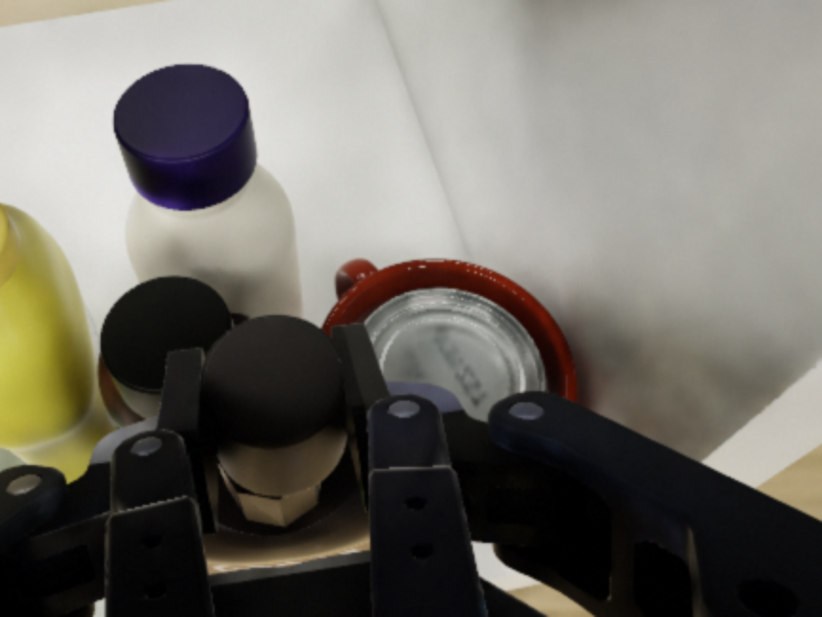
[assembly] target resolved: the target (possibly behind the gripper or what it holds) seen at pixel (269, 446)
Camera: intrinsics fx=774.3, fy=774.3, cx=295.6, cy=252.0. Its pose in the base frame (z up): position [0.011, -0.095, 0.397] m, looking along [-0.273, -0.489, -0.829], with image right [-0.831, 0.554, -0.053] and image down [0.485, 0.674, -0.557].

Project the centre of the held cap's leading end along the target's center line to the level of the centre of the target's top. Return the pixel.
(283, 444)
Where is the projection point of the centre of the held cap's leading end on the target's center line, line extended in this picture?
(265, 432)
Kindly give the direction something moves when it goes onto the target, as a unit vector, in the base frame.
[0.00, 0.00, -1.00]
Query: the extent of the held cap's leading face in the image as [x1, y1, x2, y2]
[214, 370, 347, 497]
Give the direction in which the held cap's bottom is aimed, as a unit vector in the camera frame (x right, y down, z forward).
[0.05, 0.61, 0.79]
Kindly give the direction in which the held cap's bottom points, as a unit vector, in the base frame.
[0.04, 0.05, -1.00]
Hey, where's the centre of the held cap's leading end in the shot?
(280, 430)
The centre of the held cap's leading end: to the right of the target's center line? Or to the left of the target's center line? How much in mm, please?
Right, 3 mm
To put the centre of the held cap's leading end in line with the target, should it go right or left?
Left
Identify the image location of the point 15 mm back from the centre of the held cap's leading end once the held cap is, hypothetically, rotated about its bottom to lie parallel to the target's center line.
(275, 404)
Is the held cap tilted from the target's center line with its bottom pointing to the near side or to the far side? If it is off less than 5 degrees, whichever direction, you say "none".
none
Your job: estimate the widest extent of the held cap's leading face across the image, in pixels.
134 px
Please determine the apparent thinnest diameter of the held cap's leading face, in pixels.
125 px
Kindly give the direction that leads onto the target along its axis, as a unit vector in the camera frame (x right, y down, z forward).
[0.05, 0.56, 0.83]
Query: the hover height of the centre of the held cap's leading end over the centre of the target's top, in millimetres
9 mm
